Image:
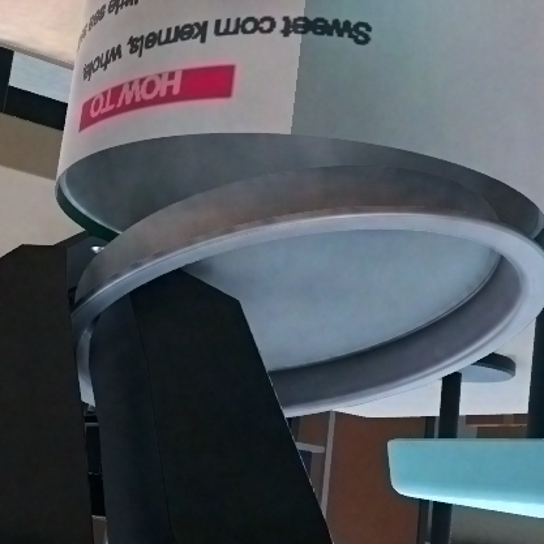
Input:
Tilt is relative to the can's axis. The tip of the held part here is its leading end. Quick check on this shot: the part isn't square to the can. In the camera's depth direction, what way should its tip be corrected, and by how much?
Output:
Toward the camera, 12°

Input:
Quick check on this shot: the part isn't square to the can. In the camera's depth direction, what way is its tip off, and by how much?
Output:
Away from the camera, 12°

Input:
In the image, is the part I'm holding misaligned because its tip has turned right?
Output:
No
